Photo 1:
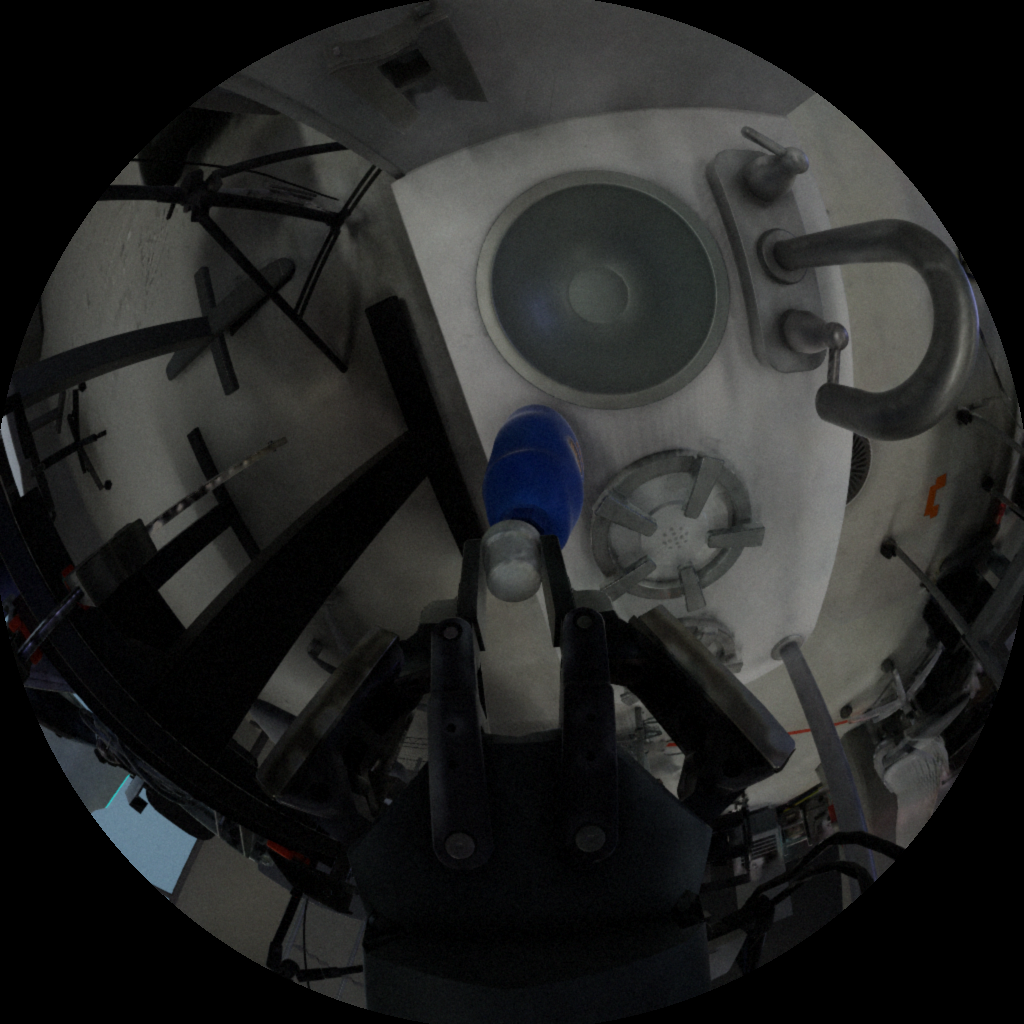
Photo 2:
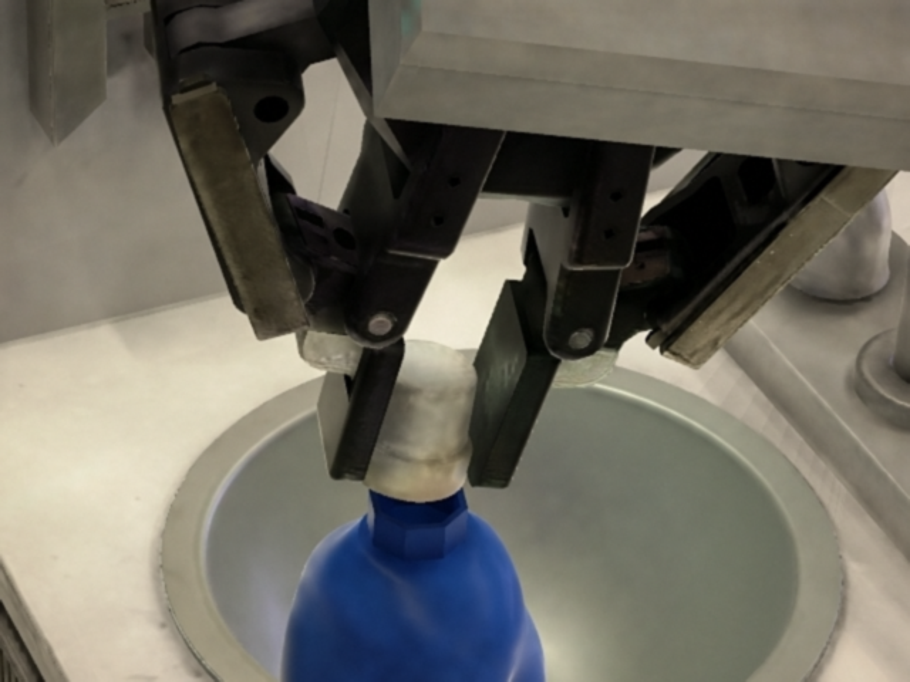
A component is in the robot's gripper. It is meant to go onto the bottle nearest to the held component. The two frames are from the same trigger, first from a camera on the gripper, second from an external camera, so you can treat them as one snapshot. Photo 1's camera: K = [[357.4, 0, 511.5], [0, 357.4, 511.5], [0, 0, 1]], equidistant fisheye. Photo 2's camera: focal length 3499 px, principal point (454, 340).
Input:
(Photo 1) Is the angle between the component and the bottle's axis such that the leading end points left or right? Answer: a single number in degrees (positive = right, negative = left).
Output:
-10.7
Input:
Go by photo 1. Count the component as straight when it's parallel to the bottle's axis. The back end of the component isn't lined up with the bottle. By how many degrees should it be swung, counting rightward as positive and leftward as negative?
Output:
-10.7°
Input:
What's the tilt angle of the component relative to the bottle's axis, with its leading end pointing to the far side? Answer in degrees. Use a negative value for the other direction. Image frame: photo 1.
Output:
3.7
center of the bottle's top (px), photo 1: (521, 536)
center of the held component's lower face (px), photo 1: (511, 546)
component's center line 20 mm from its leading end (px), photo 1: (514, 577)
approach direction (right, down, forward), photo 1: [0.15, -0.49, 0.86]
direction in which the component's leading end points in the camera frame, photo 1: [-0.05, -0.47, 0.88]
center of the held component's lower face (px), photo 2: (403, 464)
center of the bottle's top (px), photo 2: (417, 498)
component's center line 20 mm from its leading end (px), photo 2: (426, 381)
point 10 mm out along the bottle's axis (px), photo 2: (419, 457)
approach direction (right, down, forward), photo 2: [-0.04, 0.81, 0.59]
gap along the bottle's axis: 8.1 mm
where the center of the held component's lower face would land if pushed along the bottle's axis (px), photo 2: (401, 497)
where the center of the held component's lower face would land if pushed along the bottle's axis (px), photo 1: (514, 535)
